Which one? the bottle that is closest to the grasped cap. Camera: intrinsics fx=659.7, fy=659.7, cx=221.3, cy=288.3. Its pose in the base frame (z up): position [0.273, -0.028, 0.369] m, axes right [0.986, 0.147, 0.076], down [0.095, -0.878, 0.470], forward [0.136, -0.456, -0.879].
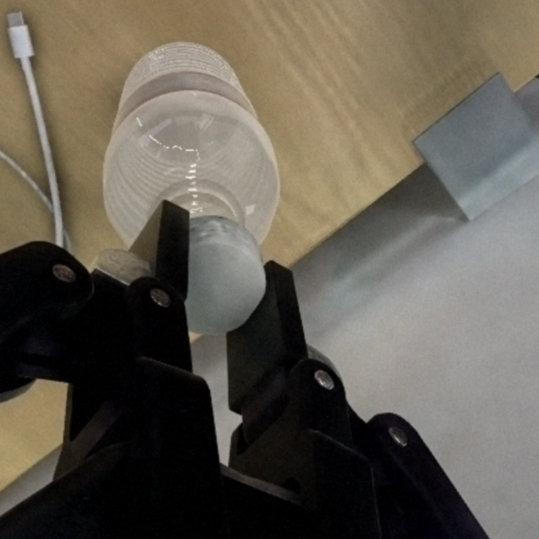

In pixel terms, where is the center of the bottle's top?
(196, 231)

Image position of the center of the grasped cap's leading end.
(207, 268)

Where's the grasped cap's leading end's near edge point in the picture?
(200, 215)

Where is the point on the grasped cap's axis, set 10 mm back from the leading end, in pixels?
(211, 285)

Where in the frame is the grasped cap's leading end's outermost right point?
(262, 260)

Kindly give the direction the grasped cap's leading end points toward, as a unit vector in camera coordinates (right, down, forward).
[-0.13, -0.45, 0.89]

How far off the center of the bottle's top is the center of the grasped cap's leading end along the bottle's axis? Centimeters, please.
3.49 cm

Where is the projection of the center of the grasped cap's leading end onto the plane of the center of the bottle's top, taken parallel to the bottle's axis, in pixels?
(200, 217)

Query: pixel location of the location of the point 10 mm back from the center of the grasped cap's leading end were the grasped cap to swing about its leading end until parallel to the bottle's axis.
(209, 286)

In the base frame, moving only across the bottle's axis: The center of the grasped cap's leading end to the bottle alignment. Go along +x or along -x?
-x

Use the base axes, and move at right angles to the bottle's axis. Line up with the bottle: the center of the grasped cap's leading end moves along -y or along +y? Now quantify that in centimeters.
0.48 cm -y

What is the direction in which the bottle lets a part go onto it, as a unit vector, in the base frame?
[0.00, 0.00, -1.00]

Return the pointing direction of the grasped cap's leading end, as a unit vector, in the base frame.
[-0.05, -0.03, -1.00]

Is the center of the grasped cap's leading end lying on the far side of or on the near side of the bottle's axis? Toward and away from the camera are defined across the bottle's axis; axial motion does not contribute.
Near side
